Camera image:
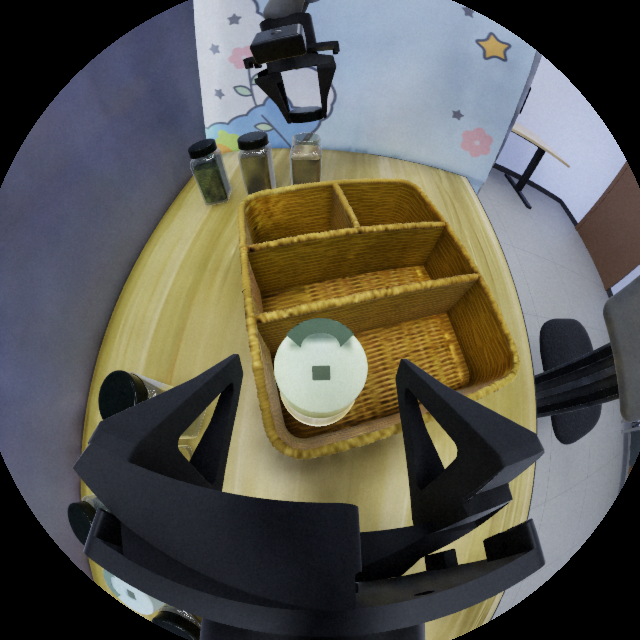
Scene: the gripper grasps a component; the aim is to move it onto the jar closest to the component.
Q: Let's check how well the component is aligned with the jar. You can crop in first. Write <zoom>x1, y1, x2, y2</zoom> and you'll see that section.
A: <zoom>250, 80, 350, 180</zoom>
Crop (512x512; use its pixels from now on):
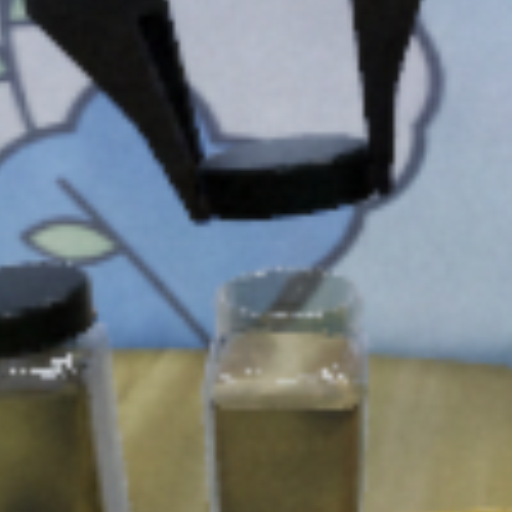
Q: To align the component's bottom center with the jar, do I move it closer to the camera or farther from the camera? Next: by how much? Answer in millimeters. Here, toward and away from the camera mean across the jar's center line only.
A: Can't tell exactly from this view: probably between 17.0 mm closer and 0.0 mm. I'd look again from closer, or from another side.
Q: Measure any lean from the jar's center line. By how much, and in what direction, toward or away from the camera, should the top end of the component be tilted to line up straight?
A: 4° toward the camera
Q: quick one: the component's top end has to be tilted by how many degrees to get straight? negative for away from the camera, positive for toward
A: +4°
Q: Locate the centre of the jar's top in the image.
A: [287, 290]
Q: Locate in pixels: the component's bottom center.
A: [290, 197]
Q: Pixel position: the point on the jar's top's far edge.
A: [286, 266]
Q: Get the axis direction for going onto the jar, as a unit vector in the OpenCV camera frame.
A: [-0.02, 0.41, 0.91]
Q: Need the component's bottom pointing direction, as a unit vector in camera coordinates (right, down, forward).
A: [0.10, 0.46, 0.88]
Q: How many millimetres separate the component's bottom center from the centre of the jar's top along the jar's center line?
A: 24.8 mm
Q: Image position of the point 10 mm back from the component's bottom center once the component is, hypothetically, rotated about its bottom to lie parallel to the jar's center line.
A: [289, 163]
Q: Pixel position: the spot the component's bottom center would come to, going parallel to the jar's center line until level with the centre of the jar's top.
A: [291, 281]
